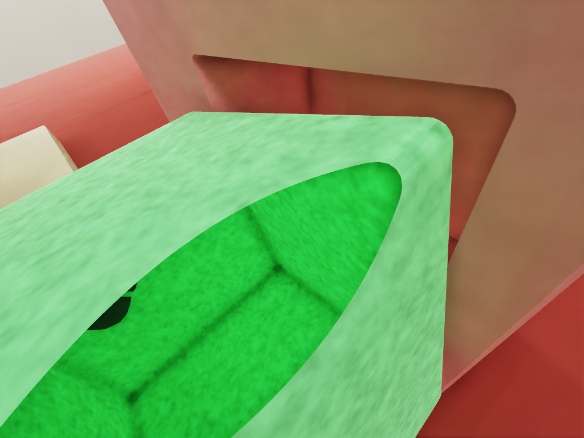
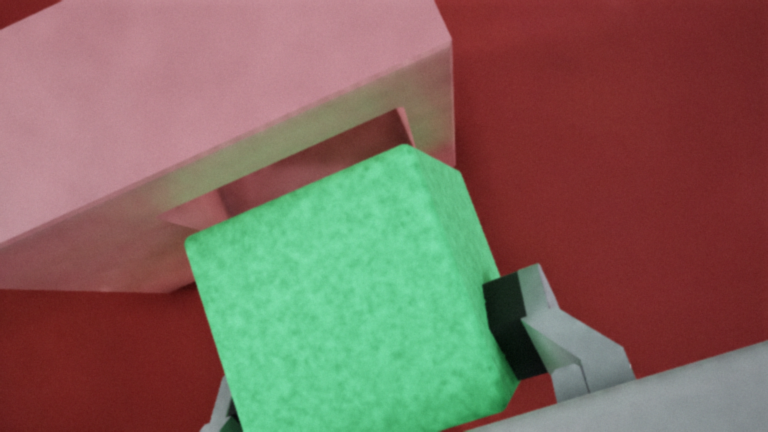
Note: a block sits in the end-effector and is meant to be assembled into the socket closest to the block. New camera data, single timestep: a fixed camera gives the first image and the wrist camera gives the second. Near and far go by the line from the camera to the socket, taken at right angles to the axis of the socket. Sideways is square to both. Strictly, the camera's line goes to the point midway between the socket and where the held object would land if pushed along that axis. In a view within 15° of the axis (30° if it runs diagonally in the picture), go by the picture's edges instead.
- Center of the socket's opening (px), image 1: (309, 205)
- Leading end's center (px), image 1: (310, 239)
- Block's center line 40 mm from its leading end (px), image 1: (135, 394)
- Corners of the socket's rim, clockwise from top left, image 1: (189, 53), (525, 91), (414, 337), (261, 230)
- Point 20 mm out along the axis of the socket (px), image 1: (242, 265)
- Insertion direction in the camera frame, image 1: [0.69, -0.61, 0.40]
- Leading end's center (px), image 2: (335, 199)
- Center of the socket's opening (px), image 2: (306, 184)
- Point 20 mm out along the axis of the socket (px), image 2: (337, 258)
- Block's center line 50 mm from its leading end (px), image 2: (402, 390)
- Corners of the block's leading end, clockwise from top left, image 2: (178, 238), (407, 139), (459, 168), (286, 239)
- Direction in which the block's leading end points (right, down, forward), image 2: [-0.34, -0.93, 0.14]
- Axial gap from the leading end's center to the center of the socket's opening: 6 mm
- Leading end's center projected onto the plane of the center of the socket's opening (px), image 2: (326, 179)
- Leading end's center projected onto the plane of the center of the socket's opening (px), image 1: (327, 223)

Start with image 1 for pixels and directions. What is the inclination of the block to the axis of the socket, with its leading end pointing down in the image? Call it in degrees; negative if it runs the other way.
2

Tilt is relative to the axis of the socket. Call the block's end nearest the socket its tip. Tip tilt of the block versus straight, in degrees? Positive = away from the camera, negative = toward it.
-3°

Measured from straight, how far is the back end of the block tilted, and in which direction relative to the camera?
3°, away from the camera

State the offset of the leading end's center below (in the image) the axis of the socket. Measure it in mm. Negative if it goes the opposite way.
6

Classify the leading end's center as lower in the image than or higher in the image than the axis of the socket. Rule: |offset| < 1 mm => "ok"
Lower

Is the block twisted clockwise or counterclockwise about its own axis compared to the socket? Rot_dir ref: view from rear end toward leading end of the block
Counterclockwise

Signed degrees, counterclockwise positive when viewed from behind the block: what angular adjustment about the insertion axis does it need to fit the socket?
-12
